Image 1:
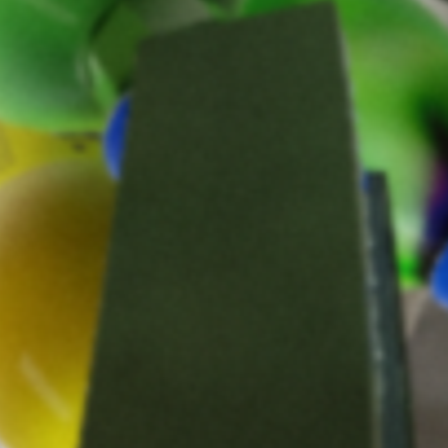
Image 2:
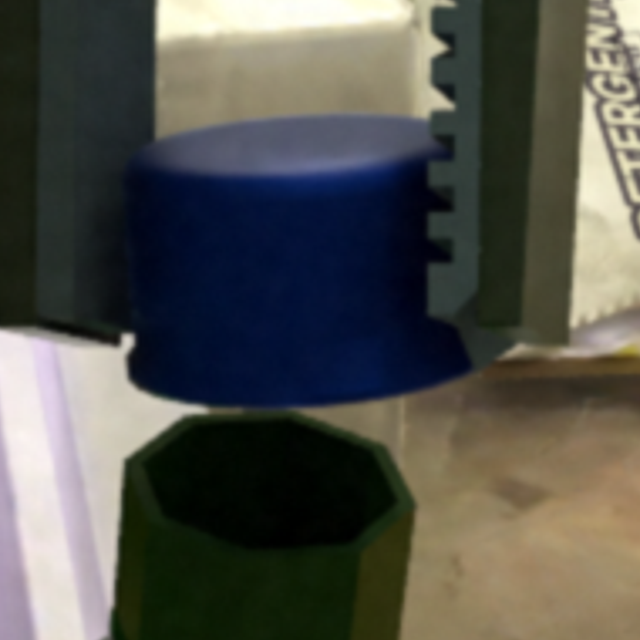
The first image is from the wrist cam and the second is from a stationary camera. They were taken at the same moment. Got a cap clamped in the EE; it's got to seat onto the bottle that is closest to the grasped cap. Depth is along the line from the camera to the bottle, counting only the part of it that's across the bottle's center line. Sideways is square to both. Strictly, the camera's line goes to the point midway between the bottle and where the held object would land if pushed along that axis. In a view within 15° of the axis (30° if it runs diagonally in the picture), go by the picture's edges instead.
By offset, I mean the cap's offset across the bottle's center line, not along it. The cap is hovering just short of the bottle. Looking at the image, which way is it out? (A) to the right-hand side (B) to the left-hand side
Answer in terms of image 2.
A

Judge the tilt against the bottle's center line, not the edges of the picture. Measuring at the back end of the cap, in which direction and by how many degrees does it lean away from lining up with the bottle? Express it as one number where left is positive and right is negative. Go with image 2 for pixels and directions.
+10°

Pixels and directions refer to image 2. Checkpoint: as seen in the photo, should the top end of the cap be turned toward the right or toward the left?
right

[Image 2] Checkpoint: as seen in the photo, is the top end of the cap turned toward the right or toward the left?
left

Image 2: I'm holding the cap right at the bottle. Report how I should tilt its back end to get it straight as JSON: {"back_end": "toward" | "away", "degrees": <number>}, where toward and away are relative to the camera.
{"back_end": "toward", "degrees": 14}

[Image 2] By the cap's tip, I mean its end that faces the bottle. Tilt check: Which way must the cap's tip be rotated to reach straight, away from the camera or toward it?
The tip must be rotated 14° away from the camera.

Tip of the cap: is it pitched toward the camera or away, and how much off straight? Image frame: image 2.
Toward, 14°
